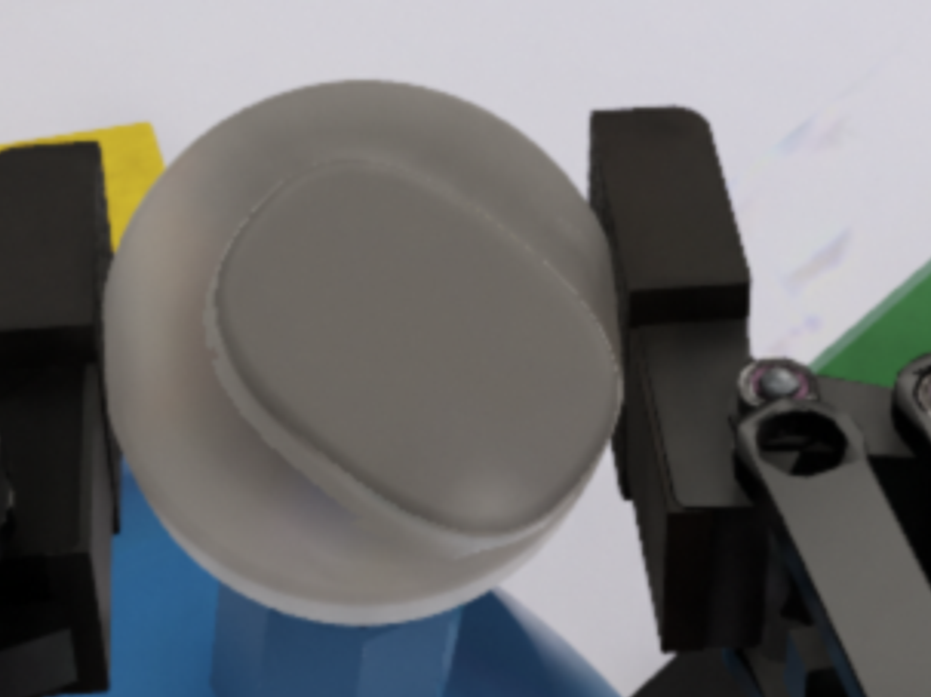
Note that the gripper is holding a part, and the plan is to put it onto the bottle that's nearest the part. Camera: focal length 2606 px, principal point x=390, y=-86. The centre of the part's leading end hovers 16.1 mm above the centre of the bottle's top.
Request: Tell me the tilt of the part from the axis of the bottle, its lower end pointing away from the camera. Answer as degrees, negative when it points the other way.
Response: 27.5
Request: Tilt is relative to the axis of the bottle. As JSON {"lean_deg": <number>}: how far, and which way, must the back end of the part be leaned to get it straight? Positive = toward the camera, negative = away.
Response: {"lean_deg": -27.5}
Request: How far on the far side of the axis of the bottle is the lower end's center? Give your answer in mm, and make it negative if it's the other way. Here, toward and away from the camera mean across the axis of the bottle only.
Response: 1.5
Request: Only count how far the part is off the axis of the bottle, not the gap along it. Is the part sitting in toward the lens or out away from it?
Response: out
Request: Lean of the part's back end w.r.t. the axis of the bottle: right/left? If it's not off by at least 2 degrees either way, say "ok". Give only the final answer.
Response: ok
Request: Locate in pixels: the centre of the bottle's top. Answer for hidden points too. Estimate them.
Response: x=352, y=528
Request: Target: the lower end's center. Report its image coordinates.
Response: x=362, y=370
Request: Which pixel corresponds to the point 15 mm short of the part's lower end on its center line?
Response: x=364, y=325
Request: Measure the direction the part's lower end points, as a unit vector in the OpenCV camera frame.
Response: [-0.02, 0.35, 0.94]
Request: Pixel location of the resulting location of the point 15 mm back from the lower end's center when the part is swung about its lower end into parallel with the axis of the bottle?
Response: x=383, y=224
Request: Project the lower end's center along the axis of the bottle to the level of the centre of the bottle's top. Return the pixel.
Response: x=342, y=508
